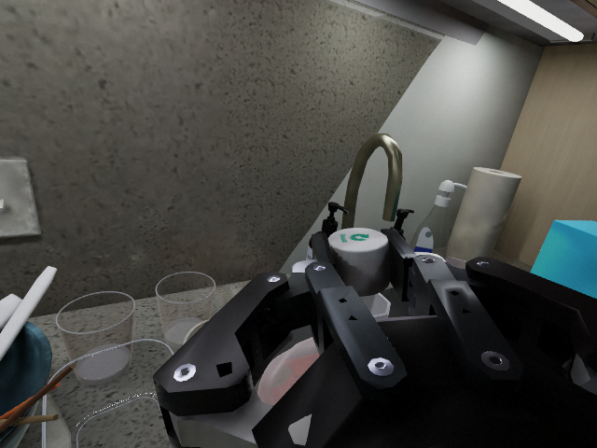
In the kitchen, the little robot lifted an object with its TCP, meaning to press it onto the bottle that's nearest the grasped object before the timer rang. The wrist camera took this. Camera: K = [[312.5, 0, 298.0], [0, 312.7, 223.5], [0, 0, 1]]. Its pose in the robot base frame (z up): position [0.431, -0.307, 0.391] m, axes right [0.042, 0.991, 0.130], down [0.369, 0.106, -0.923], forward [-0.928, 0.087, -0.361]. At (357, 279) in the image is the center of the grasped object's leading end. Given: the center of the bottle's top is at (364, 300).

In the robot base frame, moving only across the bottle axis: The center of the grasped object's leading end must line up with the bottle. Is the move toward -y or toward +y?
+y

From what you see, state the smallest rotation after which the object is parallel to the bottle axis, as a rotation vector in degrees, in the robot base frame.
[-11, 1, 0]

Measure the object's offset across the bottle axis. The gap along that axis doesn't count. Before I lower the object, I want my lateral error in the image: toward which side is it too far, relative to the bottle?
The left.

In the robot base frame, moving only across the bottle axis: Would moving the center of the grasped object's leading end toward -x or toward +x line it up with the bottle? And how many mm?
+x, 9 mm

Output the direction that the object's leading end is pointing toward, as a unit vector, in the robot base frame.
[0.01, 0.19, -0.98]

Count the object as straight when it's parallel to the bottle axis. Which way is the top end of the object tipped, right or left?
It's tipped left.

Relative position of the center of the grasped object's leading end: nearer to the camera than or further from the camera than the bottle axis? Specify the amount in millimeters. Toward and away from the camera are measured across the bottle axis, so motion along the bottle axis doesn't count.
Further, 7 mm

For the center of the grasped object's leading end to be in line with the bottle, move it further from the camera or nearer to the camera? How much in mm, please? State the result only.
Nearer, 7 mm

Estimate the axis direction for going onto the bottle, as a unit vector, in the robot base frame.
[0.00, 0.00, -1.00]

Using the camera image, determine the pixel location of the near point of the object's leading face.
(353, 296)

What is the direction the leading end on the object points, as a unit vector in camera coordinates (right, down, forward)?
[0.06, 0.93, 0.36]

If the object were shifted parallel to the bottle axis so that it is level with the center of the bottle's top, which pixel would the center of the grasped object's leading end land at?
(354, 289)

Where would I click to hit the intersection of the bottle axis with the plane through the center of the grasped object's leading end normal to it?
(367, 289)
